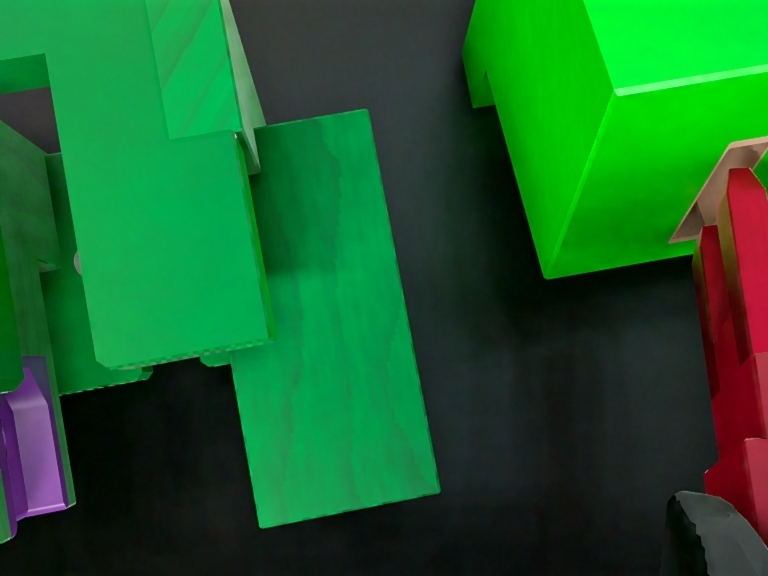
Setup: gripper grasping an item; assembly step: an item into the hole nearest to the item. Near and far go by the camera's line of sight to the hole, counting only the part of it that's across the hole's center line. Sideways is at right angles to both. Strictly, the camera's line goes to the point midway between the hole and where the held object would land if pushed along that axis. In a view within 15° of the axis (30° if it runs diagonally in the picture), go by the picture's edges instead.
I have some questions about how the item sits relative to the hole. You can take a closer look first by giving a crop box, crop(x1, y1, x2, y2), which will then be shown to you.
crop(308, 90, 768, 550)
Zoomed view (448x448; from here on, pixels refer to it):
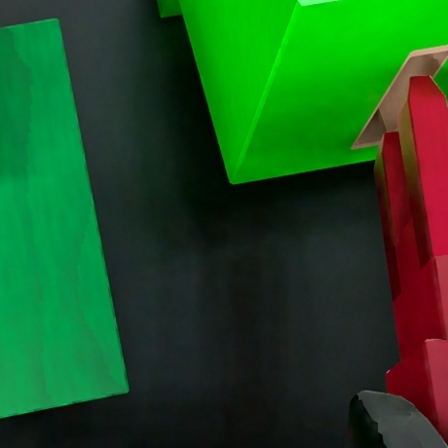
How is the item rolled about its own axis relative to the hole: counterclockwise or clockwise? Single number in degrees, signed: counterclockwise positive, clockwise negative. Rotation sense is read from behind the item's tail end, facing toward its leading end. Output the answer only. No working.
8
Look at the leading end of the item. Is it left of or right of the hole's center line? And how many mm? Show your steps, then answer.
Leading end at (402, 111), hole at (398, 102)
Gap along the axis ≈ 1.5 mm
Pushed straight in, it lands at (399, 102)
Its miss has a component of 0.3 px right
Scale that way ≈ 7.22 px/mm
Offset = 0.3 / 7.22 = 0.0 mm
Final answer: 0.0 mm
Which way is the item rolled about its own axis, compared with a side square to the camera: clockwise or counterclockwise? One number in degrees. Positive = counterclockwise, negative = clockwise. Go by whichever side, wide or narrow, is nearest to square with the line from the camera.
-15
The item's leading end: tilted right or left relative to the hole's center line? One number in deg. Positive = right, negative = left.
10
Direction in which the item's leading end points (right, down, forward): [-0.02, -0.94, 0.34]
